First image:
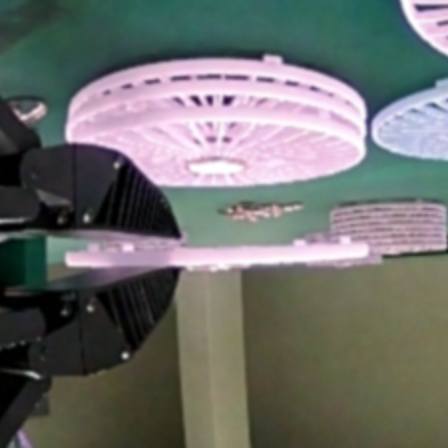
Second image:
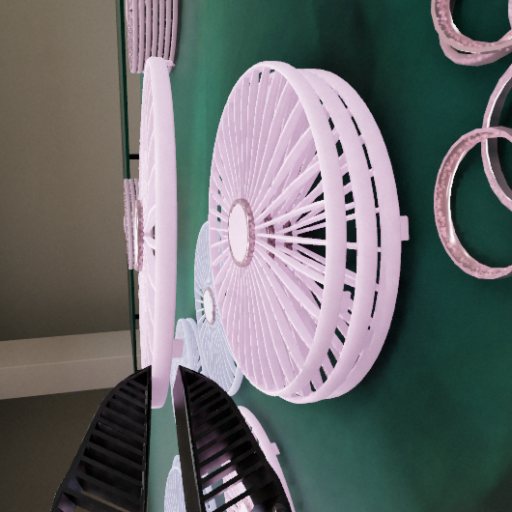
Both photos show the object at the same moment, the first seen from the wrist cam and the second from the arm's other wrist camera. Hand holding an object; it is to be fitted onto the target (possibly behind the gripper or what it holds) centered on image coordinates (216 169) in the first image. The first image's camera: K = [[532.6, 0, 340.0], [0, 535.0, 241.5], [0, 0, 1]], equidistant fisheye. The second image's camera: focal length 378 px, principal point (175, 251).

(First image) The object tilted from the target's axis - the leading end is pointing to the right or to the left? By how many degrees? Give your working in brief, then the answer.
Leading end at (216, 241)
10 mm back along its center line: (217, 262)
If it were straight, that would be at (217, 262)
The difference has a component of 0.1 px to the right
At about 2.11 px/mm, that's 0.1 / 2.11 = 0.0 mm
Its back end leans asin(0.0 / 10) = 0° that way
=> 0°
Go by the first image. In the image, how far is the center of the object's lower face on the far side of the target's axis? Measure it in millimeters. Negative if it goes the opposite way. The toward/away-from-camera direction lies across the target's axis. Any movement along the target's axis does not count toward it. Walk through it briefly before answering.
The first image: leading end at (216, 241), target at (216, 169)
The second image: leading end at (162, 235), target at (236, 233)
Let g be the gap along the axis, d the offset away from the first image's camera, and s the offset to the right in the first image
s ≈ -0.2 mm
In the first image it looks 33.4 mm out along the axis: 0.98 g + 0.2 d = 33.4
In the second image it looks -0.4 mm across the axis (down is positive): -0.95 d + 0.31 s = -0.4
Solving: g = 34.0 mm, d = 0.4 mm
=> 0.4
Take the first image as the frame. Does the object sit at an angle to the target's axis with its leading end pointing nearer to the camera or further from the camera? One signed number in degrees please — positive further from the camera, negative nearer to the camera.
-3
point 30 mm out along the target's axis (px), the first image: (216, 232)
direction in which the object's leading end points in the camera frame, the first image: [-0.03, -1.00, 0.00]
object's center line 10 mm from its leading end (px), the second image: (140, 235)
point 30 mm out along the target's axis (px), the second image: (171, 236)
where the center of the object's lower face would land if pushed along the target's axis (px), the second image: (236, 232)
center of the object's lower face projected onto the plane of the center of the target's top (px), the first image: (215, 169)
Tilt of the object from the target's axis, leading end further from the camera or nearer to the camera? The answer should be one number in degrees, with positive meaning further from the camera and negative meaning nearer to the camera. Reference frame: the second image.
-1
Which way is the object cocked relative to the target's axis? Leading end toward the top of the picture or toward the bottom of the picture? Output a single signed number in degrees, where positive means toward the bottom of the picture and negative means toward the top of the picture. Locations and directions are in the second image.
3
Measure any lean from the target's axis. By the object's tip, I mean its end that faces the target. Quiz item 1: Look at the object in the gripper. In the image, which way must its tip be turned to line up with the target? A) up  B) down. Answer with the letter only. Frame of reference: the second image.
A
